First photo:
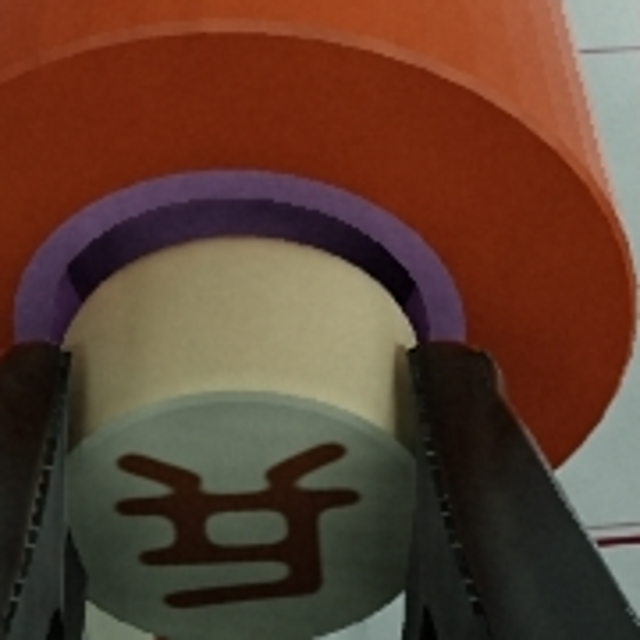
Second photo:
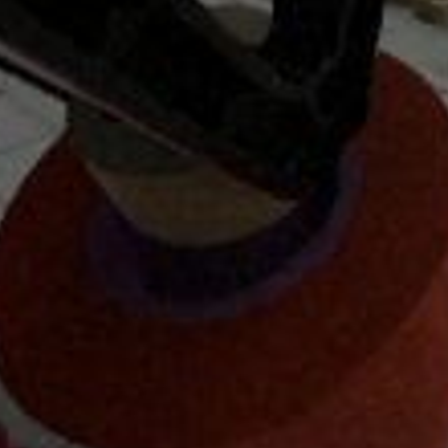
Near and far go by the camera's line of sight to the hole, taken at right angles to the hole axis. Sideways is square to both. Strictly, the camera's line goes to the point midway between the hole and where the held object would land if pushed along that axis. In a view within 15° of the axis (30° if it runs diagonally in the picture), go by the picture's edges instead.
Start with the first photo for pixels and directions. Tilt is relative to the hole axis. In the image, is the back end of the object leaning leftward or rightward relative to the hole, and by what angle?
Rightward, 2°

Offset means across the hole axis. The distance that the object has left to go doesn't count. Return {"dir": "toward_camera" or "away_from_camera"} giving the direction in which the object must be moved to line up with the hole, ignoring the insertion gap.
{"dir": "away_from_camera"}

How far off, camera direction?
3 mm too close to the camera.
